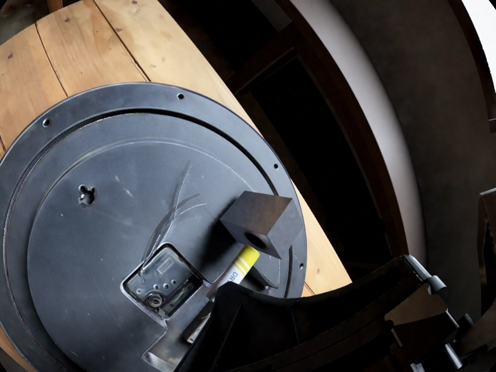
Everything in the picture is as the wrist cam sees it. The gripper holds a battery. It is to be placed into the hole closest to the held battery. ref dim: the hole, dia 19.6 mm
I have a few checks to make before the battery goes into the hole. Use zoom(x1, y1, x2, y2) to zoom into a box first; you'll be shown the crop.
zoom(210, 210, 310, 310)
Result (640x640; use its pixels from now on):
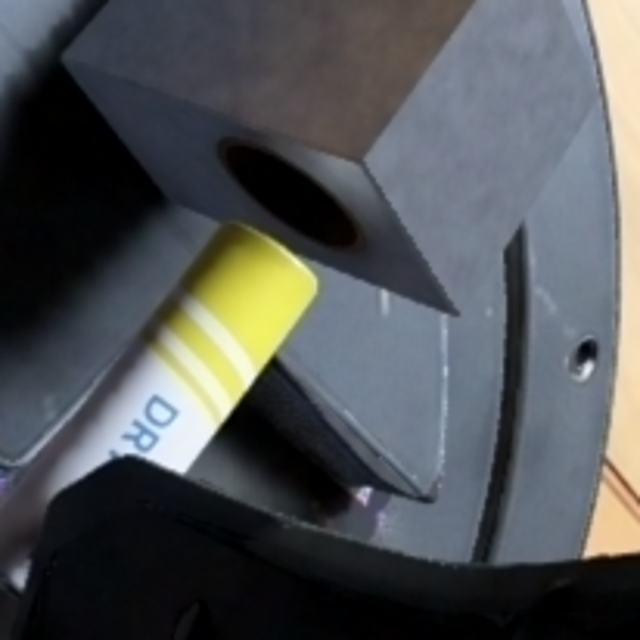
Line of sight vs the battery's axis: 77°
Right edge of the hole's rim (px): (355,244)
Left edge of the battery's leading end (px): (225,217)
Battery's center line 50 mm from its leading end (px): (14,589)
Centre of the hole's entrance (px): (290,197)
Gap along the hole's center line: 7.8 mm
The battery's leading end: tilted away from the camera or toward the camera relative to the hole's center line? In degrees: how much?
Toward, 3°
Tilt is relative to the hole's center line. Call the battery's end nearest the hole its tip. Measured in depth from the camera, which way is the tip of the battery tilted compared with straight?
Toward the camera
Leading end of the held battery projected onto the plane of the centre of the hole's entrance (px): (310,202)
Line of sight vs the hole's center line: 72°
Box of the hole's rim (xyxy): [225, 145, 357, 246]
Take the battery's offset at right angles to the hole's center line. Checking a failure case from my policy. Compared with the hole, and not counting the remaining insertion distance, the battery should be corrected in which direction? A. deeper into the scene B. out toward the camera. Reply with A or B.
A
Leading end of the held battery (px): (272,251)
